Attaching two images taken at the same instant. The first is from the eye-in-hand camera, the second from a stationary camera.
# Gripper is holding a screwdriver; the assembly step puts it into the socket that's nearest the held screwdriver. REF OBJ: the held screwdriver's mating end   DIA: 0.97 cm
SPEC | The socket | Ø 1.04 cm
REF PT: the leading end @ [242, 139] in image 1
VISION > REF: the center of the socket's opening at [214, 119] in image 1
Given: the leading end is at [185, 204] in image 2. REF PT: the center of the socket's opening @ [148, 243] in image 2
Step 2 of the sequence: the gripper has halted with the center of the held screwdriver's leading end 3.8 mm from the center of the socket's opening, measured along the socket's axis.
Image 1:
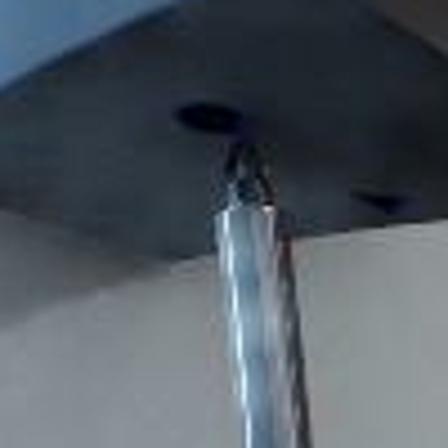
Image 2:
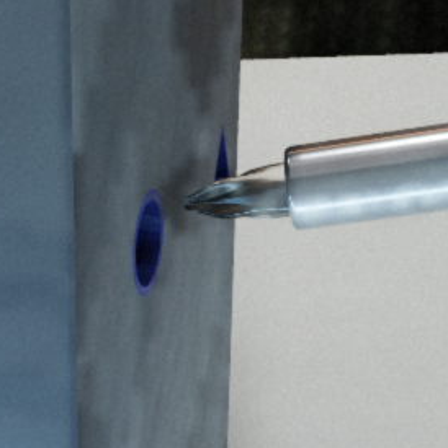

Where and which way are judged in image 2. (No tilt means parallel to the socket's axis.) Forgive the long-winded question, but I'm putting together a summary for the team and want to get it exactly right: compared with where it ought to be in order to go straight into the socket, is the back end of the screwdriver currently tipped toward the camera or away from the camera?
Away
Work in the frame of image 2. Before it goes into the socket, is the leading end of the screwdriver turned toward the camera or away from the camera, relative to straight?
toward
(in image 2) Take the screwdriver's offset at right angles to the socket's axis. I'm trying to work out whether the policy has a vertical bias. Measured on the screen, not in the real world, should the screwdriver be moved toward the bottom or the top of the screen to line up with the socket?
Bottom
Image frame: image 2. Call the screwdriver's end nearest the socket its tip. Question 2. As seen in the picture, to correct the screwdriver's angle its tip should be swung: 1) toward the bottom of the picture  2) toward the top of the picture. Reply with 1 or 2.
2
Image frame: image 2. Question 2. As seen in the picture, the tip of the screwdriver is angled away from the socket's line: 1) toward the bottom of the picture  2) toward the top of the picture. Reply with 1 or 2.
1
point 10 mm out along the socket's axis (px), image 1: [204, 178]
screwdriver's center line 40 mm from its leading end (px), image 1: [271, 396]
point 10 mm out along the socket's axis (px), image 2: [231, 251]
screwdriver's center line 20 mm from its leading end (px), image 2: [358, 179]
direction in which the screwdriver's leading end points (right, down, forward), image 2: [-0.97, 0.10, 0.22]
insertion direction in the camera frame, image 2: [-0.95, -0.13, 0.29]
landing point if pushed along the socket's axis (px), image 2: [153, 201]
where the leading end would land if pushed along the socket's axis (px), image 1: [246, 117]
